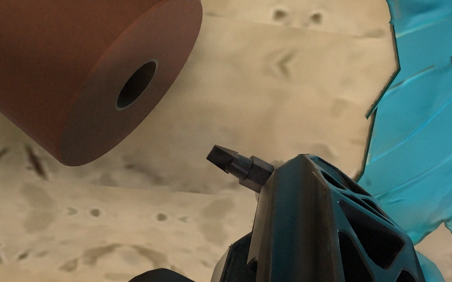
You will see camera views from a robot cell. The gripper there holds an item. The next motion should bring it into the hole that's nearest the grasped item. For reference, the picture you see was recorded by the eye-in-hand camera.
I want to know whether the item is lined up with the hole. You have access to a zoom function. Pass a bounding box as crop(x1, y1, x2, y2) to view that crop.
crop(20, 0, 300, 280)
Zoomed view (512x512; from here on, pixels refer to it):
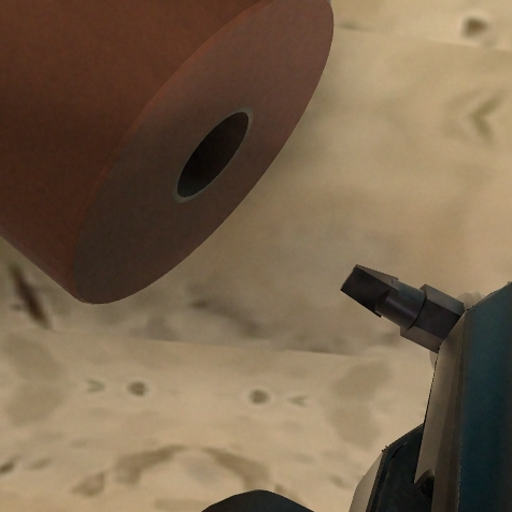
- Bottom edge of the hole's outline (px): (180, 196)
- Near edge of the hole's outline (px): (199, 143)
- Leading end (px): (348, 277)
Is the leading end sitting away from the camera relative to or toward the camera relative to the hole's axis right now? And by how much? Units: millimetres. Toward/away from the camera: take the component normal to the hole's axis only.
1 mm toward
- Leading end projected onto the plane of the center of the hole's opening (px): (204, 163)
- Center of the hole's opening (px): (213, 155)
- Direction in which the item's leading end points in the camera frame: [-0.86, -0.44, -0.26]
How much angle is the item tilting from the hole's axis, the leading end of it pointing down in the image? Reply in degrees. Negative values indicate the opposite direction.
11
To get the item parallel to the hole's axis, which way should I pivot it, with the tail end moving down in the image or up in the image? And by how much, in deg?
11° down
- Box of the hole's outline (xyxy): [177, 111, 248, 197]
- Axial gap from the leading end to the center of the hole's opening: 24 mm
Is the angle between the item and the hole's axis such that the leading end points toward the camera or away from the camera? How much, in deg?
22° toward
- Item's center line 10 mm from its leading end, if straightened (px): (411, 327)
